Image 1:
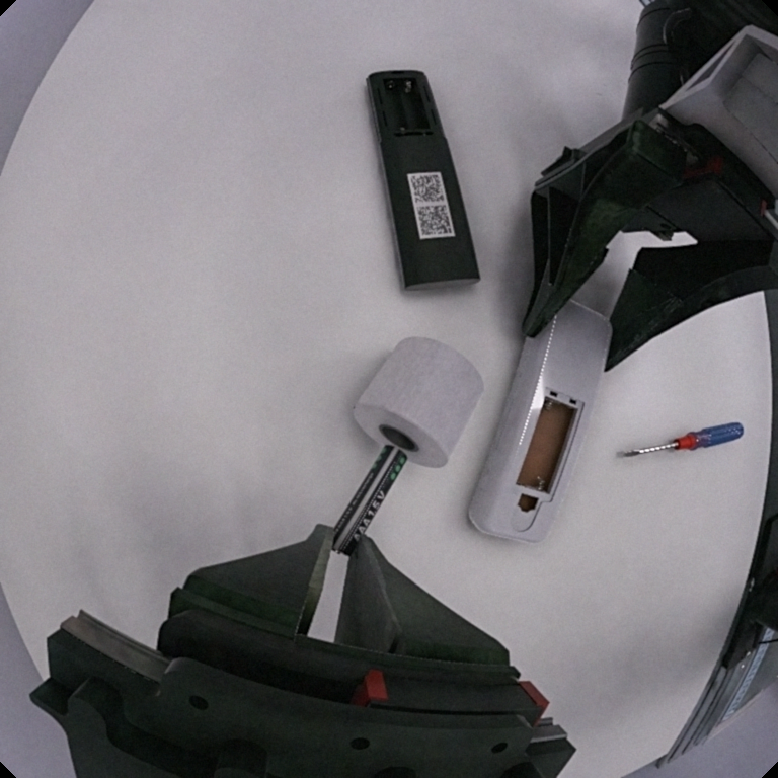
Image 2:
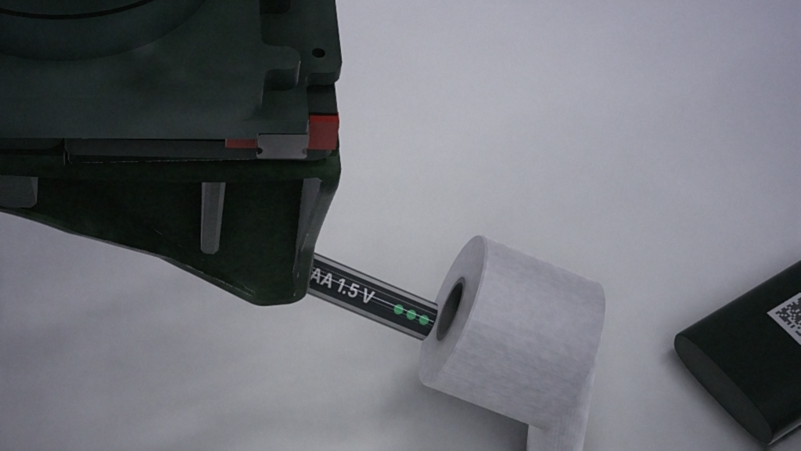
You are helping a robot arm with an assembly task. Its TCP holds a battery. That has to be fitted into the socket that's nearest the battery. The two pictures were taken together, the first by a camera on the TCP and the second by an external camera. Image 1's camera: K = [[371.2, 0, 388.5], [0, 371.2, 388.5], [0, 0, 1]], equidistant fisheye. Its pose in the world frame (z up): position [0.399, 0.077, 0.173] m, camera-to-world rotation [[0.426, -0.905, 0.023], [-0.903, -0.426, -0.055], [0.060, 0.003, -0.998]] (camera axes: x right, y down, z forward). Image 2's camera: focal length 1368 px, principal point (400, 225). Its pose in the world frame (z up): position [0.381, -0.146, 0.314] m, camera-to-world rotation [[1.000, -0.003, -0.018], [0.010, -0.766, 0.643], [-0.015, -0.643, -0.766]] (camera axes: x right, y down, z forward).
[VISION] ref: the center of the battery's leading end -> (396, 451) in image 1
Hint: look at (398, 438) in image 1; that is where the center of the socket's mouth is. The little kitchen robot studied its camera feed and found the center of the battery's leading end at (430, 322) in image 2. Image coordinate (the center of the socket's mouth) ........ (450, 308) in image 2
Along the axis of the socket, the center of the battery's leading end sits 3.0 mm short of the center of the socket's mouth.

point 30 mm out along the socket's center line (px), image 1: (355, 507)
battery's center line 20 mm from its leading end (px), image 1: (370, 495)
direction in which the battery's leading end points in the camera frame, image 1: [0.48, -0.74, 0.46]
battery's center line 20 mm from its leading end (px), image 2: (359, 293)
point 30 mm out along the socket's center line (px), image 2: (340, 265)
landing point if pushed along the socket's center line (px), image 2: (441, 327)
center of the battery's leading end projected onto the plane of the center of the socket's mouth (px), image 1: (400, 444)

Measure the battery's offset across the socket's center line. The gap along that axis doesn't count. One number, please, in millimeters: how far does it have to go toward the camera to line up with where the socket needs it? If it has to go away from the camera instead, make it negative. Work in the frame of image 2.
+2.3 mm

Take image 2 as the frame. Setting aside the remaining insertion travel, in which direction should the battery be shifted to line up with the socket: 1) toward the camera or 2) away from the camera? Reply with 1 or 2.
1

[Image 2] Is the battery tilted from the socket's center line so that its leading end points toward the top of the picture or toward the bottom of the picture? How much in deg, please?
1° down

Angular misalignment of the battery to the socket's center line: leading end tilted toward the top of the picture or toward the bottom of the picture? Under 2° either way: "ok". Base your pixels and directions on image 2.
ok

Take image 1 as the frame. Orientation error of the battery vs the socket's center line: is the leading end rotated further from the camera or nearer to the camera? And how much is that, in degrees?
3° further
